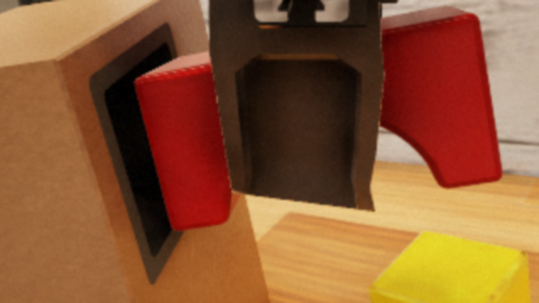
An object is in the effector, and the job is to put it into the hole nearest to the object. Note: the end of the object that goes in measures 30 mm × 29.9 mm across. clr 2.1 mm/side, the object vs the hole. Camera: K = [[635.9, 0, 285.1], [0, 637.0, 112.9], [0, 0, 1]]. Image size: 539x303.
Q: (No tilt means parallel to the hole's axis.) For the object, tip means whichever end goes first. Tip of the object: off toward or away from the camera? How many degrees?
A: Toward, 4.5°

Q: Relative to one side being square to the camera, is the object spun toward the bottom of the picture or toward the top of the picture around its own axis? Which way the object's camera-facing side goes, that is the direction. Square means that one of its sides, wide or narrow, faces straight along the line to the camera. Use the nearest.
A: down

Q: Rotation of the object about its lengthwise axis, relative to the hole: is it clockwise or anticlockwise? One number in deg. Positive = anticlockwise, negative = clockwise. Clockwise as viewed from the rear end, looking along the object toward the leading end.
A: -8.5

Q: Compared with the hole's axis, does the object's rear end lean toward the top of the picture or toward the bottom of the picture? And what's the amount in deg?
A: up, 3.8°

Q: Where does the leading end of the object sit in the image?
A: (172, 138)

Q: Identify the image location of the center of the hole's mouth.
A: (160, 142)

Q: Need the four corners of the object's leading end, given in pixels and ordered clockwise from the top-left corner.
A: (130, 79), (174, 57), (205, 183), (170, 235)

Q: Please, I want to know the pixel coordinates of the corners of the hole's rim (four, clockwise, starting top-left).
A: (102, 92), (167, 40), (202, 178), (153, 261)

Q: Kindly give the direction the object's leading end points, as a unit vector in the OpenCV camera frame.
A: [-0.97, 0.18, 0.13]

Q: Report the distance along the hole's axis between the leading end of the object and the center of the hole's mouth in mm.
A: 3 mm

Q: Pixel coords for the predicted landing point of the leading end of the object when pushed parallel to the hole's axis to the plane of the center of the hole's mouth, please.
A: (160, 139)

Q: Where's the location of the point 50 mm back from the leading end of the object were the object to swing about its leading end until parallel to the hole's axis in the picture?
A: (421, 109)
